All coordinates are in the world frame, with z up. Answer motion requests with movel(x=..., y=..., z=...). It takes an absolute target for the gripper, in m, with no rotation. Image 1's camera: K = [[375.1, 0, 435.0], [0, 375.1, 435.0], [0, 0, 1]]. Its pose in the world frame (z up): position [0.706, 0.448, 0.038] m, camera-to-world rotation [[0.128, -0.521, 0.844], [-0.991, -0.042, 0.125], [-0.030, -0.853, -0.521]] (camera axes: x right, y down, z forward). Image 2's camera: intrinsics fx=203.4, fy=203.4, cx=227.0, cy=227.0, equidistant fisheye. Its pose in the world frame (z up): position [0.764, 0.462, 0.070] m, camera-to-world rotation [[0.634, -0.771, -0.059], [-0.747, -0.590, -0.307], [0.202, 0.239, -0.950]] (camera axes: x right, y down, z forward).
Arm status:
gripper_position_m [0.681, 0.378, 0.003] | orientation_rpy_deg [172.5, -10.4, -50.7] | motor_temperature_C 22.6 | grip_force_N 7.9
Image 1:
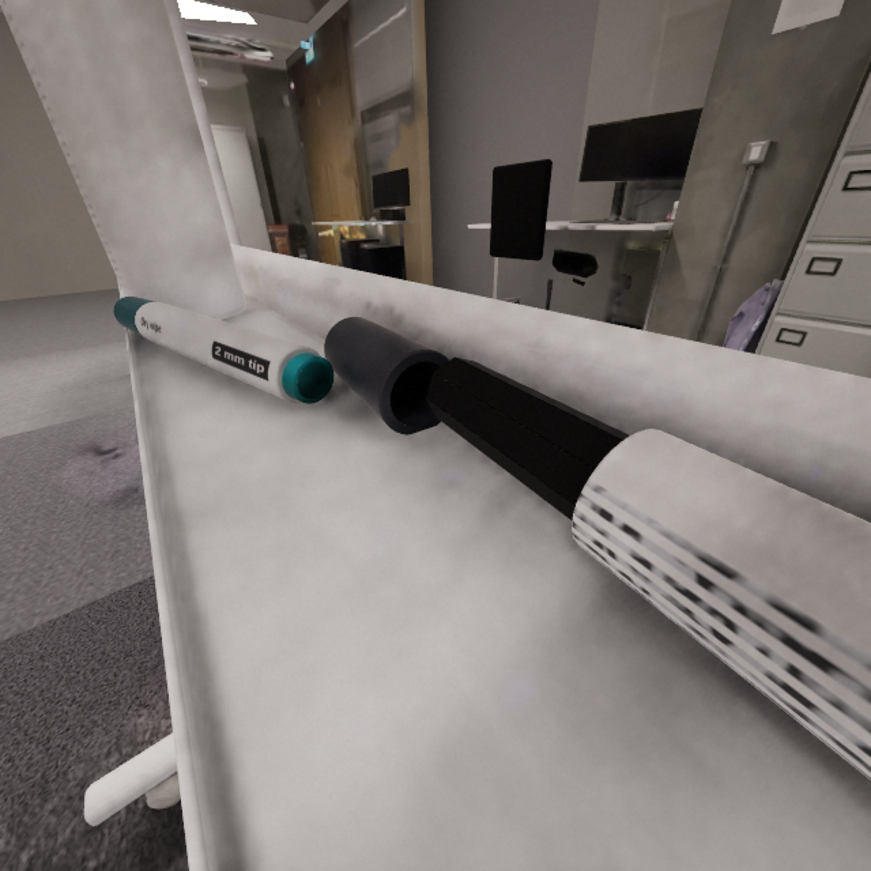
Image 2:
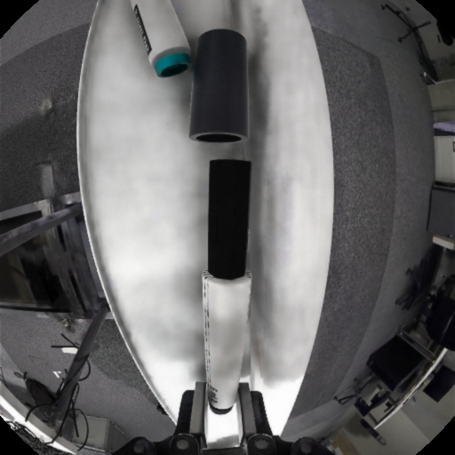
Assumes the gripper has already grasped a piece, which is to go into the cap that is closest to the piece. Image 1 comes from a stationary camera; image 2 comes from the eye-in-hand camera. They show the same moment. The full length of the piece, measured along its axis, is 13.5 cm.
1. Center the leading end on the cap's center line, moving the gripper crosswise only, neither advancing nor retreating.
movel(x=0.679, y=0.381, z=0.000)
